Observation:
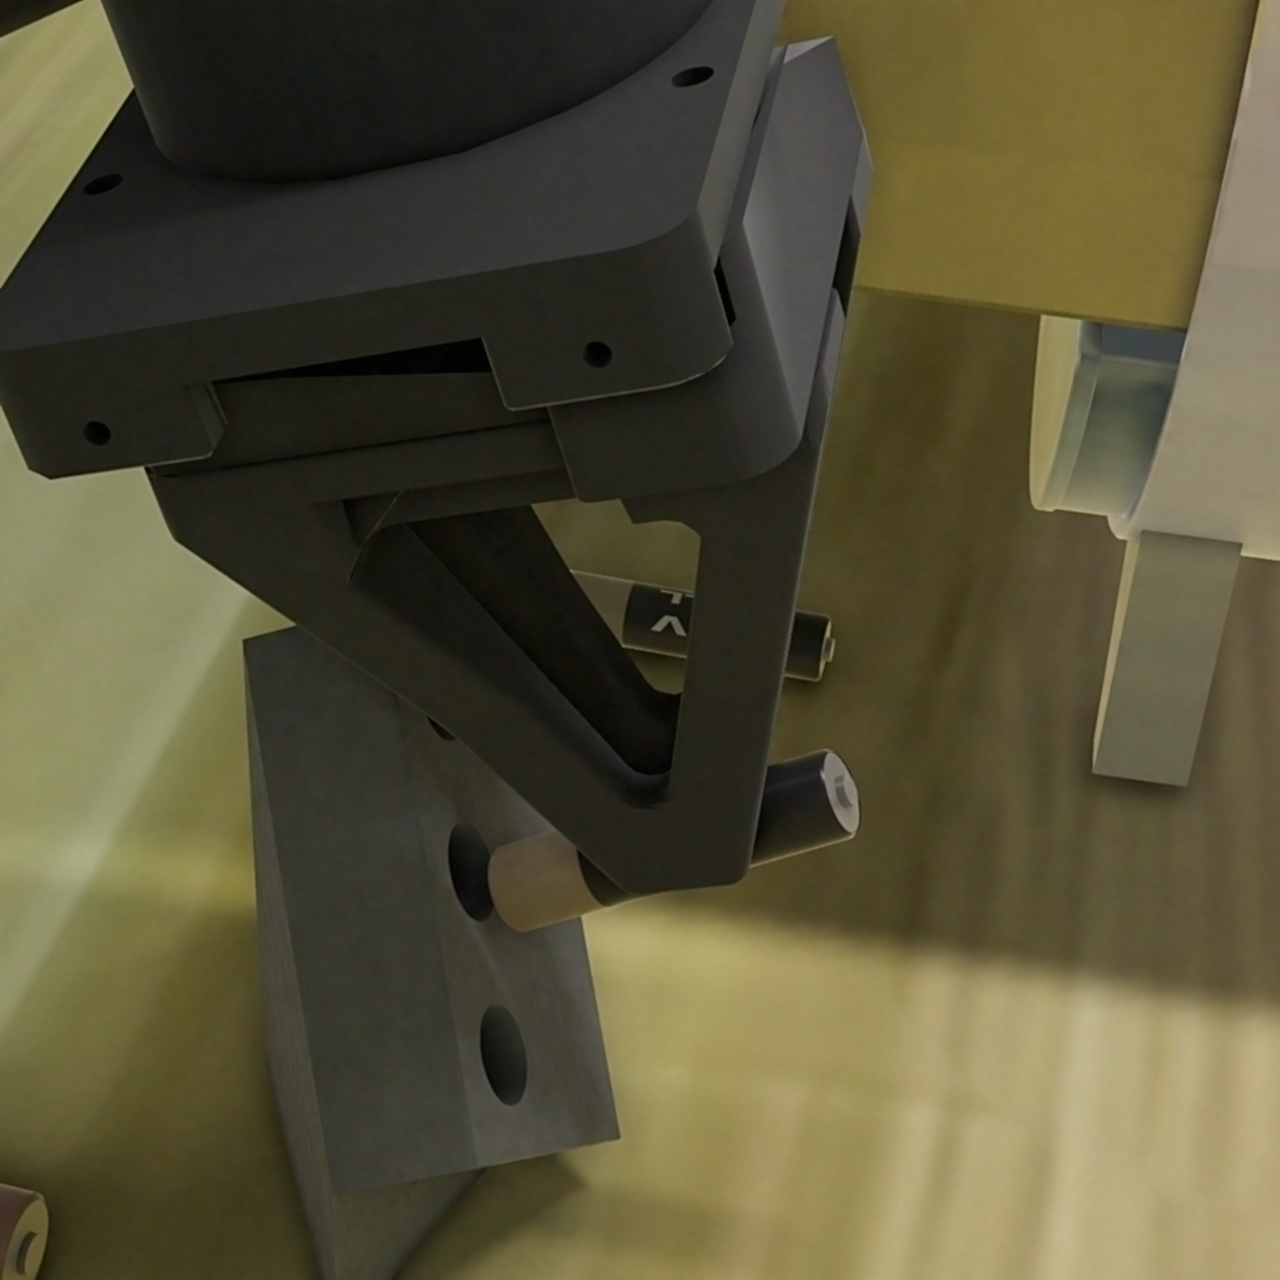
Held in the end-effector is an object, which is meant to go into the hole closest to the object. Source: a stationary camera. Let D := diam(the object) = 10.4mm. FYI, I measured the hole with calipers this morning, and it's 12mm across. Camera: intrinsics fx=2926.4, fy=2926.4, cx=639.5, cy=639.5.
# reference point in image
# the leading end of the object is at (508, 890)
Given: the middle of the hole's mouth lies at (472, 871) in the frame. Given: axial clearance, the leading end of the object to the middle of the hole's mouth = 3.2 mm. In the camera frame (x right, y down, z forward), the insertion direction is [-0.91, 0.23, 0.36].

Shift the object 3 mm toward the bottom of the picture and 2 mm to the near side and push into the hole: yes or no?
No. That move goes the wrong way. Swing the object's tail end 4 deg toward the bottom of the picture and 2 deg to the far side, pivoting on its leading end. Move the object 3 mm toward the top of the picture and 2 mm to the near side. Then slide it straight in.
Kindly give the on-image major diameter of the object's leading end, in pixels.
88 px
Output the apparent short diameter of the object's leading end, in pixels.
40 px
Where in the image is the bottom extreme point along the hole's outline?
(482, 921)
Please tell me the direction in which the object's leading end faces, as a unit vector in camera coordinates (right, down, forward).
[-0.87, 0.28, 0.39]
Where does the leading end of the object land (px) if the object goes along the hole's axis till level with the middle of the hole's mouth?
(484, 895)
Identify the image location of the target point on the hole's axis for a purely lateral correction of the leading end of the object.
(496, 866)
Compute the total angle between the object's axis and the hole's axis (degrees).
4 deg
